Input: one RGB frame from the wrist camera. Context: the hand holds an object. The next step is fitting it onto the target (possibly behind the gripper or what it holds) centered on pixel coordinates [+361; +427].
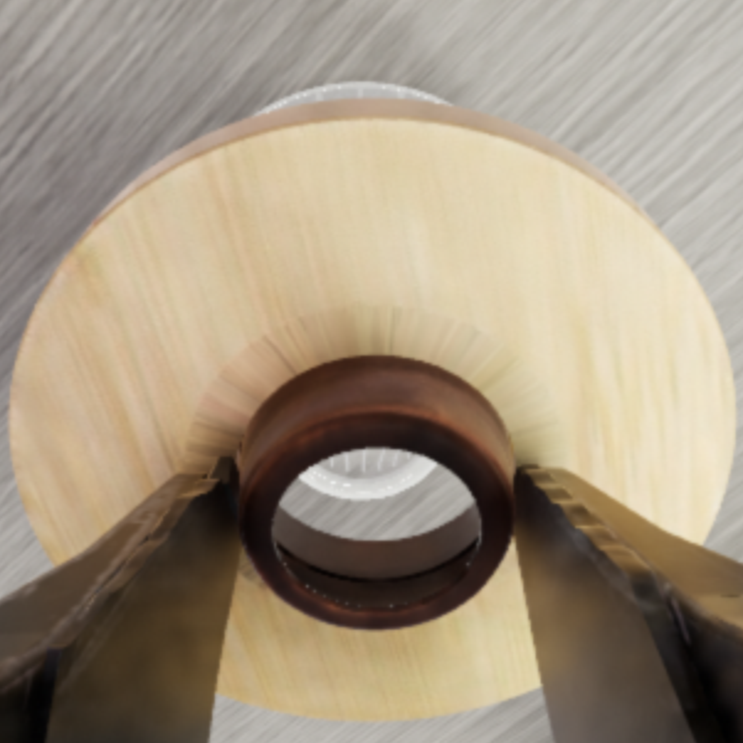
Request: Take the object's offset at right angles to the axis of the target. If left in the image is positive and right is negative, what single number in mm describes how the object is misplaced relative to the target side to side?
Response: -2.7 mm
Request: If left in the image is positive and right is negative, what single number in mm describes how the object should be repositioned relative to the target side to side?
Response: +2.7 mm
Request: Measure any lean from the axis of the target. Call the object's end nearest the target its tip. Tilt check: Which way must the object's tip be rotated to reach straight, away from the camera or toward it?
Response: The tip must be rotated 2° away from the camera.
